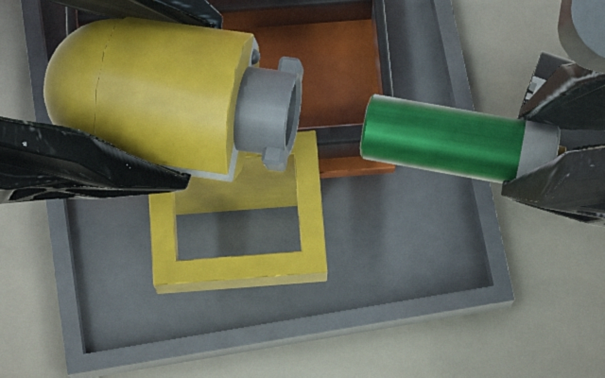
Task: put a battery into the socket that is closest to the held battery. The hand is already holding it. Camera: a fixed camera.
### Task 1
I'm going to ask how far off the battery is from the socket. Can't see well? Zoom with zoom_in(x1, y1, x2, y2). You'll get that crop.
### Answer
zoom_in(255, 0, 605, 350)
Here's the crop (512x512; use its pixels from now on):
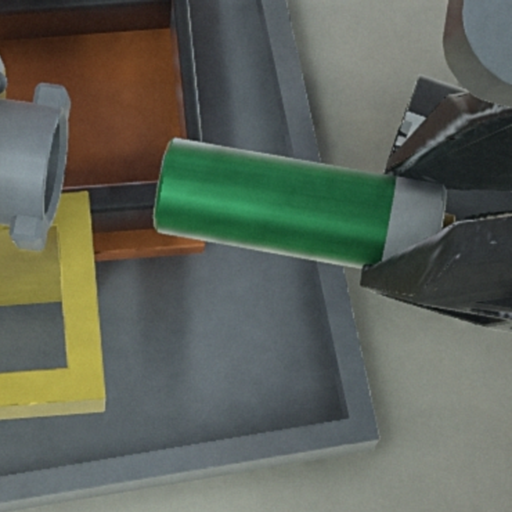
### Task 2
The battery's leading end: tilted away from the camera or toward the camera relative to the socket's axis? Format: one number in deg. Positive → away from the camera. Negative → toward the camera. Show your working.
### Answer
If it were straight, the battery would be seen about 84° from end-on
It's seen about 85° from end-on
Its back end leans 85 - 84 = 1° away from the camera, so its leading end points toward the camera
Final answer: -1
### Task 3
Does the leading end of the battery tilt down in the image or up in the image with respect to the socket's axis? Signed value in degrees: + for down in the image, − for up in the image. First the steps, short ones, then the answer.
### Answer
Leading end at [161, 184]
30 mm back along its center line: [349, 217]
If it were straight, that would be at [350, 211]
The difference has a component of 6.1 px down in the image
At about 6.42 px/mm, that's 6.1 / 6.42 = 1.0 mm
Its back end leans asin(1.0 / 30) = 2° that way, so its leading end points up in the image
Final answer: -2
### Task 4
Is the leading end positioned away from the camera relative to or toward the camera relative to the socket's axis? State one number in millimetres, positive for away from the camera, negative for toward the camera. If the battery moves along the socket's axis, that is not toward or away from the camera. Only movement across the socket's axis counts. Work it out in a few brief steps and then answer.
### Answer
Leading end at [161, 184], socket at [55, 169]
Gap along the axis ≈ 17.3 mm
Pushed straight in, it lands at [54, 169]
Its miss has a component of 1.8 px toward the camera
Scale that way ≈ 0.95 px/mm
Offset = 1.8 / 0.95 = 1.9 mm
Final answer: -1.9
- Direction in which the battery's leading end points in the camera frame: [-0.98, -0.18, 0.11]
